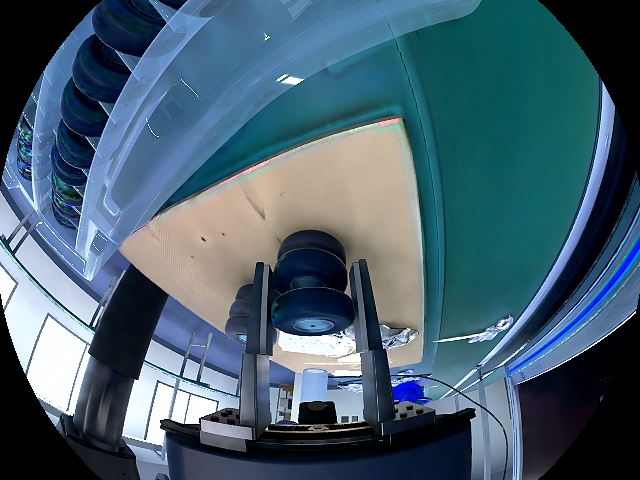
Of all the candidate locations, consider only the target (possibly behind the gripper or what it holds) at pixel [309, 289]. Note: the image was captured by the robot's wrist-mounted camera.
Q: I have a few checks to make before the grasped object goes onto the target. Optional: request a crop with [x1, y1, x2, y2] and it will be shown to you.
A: [230, 240, 380, 390]
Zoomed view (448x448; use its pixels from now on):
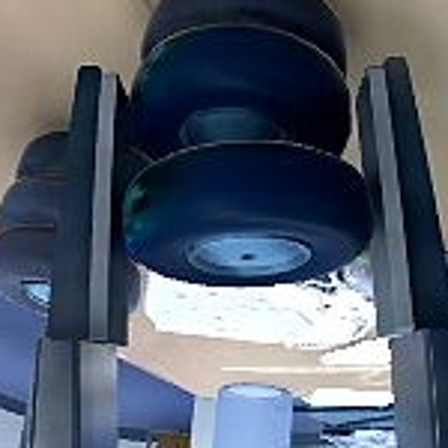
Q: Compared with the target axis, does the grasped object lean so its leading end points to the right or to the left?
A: left
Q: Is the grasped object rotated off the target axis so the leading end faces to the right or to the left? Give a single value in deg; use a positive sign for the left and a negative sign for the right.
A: +7
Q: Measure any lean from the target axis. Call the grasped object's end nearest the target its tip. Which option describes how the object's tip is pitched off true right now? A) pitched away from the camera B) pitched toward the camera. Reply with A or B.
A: B
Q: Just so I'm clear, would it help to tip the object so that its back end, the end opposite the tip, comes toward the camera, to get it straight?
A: Yes
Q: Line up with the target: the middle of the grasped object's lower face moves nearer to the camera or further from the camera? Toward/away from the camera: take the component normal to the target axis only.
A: further
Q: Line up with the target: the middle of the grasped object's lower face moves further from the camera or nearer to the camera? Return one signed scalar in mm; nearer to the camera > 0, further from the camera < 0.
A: -1.8
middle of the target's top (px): (236, 148)
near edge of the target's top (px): (241, 86)
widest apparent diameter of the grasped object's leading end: 224 px
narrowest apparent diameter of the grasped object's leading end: 93 px
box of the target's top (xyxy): [135, 85, 339, 197]
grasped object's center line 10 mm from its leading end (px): (248, 238)
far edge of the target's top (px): (232, 196)
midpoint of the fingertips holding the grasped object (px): (243, 88)
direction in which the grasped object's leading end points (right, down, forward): [-0.05, -0.76, 0.65]
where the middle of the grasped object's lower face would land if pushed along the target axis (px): (250, 145)
